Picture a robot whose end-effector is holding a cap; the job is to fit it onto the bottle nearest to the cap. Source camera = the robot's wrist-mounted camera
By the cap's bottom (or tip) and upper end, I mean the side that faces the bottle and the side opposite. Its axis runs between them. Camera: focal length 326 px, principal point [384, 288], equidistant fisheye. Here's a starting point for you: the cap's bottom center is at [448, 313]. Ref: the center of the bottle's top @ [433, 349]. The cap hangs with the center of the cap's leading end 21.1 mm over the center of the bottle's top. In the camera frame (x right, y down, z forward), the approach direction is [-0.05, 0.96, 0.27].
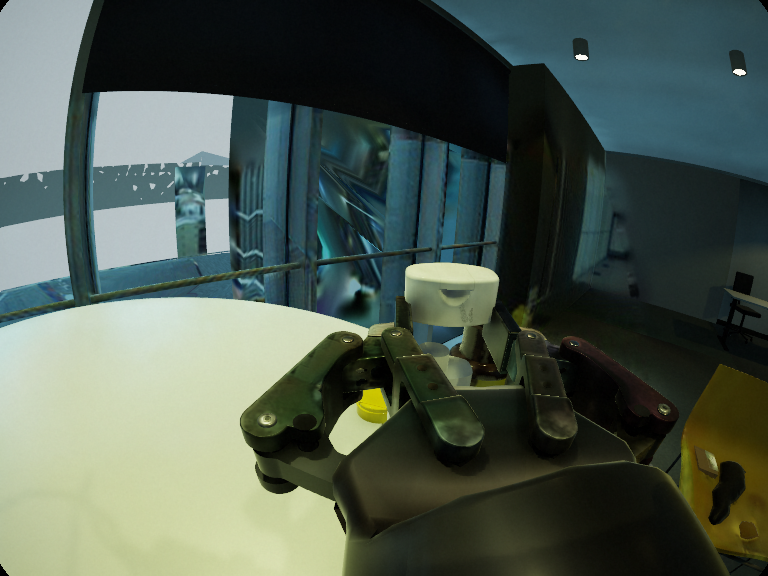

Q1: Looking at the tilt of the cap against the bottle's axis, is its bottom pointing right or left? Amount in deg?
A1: 0 degrees
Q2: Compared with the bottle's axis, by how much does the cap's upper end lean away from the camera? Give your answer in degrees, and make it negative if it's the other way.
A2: -5
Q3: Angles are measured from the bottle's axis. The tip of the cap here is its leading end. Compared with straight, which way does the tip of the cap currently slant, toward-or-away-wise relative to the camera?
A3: Away from the camera
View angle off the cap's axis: 65 degrees
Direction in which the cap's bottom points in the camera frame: [-0.02, 0.93, 0.36]
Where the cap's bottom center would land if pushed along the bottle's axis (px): [443, 350]
